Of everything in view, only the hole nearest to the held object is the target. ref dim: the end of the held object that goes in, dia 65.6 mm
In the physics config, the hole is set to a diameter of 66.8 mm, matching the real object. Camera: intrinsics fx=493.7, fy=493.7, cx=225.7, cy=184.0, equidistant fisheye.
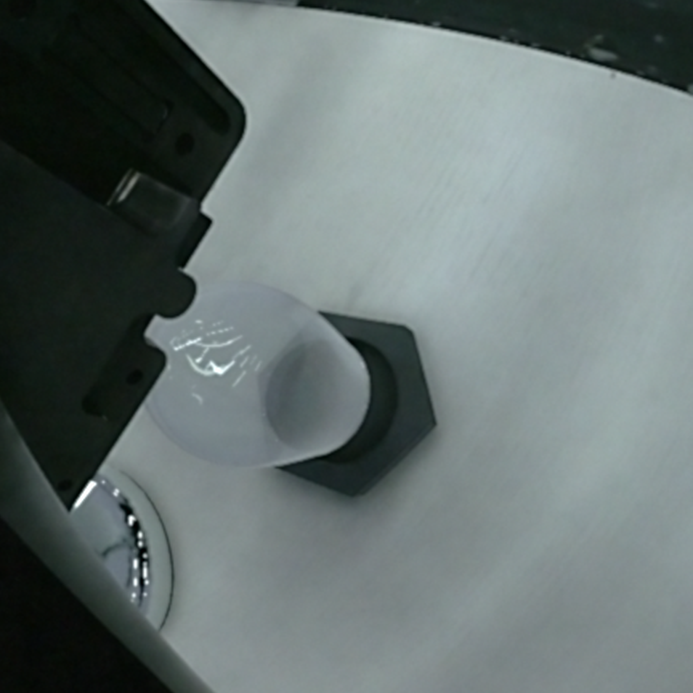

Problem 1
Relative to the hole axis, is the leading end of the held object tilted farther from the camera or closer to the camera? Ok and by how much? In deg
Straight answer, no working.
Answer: closer, 3 degrees

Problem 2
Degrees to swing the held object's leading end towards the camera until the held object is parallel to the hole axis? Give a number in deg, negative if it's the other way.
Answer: -3

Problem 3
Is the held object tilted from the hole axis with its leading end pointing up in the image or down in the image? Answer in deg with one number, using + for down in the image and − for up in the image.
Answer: 0

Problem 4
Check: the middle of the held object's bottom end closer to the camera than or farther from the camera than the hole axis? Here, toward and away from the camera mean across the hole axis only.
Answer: farther

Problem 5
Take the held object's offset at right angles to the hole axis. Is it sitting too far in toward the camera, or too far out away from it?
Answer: Too far out away from it

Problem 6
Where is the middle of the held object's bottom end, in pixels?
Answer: (313, 394)

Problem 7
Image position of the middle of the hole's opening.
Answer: (334, 399)

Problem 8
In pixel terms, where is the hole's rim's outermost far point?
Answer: (281, 385)

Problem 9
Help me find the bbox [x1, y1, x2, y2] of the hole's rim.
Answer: [278, 336, 398, 464]

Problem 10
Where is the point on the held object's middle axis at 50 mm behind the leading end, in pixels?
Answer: (254, 377)

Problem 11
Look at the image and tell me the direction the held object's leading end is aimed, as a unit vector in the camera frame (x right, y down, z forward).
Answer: [0.63, 0.47, 0.62]

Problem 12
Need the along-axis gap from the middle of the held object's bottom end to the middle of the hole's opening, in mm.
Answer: 7 mm

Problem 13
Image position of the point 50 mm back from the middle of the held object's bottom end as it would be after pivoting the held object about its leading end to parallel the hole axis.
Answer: (258, 380)

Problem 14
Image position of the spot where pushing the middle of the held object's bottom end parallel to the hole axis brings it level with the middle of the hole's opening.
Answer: (319, 396)
